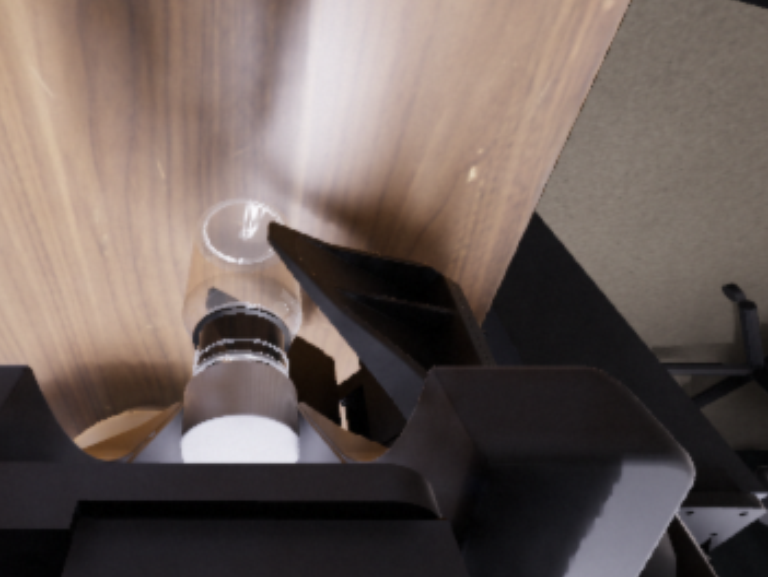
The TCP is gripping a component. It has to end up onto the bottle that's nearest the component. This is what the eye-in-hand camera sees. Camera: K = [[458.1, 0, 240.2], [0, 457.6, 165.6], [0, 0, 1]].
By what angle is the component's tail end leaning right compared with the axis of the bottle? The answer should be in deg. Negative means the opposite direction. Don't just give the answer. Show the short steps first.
Leading end at (242, 395)
10 mm back along its center line: (243, 425)
If it were straight, that would be at (242, 426)
The difference has a component of 0.6 px right
At about 3.19 px/mm, that's 0.6 / 3.19 = 0.2 mm
Its tail end leans asin(0.2 / 10) = 1° that way, so its leading end points left
Answer: 1
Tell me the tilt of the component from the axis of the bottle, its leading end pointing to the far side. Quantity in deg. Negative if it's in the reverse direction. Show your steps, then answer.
Leading end at (242, 395)
10 mm back along its center line: (243, 425)
If it were straight, that would be at (242, 426)
The difference has a component of 0.9 px to the near side
At about 1.66 px/mm, that's 0.9 / 1.66 = 0.5 mm
Its tail end leans asin(0.5 / 10) = 3° that way, so its leading end points to the far side
Answer: 3
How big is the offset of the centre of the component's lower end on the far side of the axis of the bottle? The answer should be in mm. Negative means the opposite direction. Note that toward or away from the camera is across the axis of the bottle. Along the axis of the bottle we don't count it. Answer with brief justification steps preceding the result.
Leading end at (242, 395), bottle at (241, 384)
Gap along the axis ≈ 3.8 mm
Pushed straight on, it lands at (243, 384)
Its miss has a component of 0.6 px to the far side
Scale that way ≈ 1.69 px/mm
Offset = 0.6 / 1.69 = 0.4 mm
Answer: 0.4
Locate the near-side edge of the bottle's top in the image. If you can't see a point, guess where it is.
(241, 354)
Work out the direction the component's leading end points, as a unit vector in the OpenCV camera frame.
[0.00, -0.50, 0.86]
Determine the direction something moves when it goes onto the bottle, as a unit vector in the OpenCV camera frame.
[0.02, -0.55, 0.84]
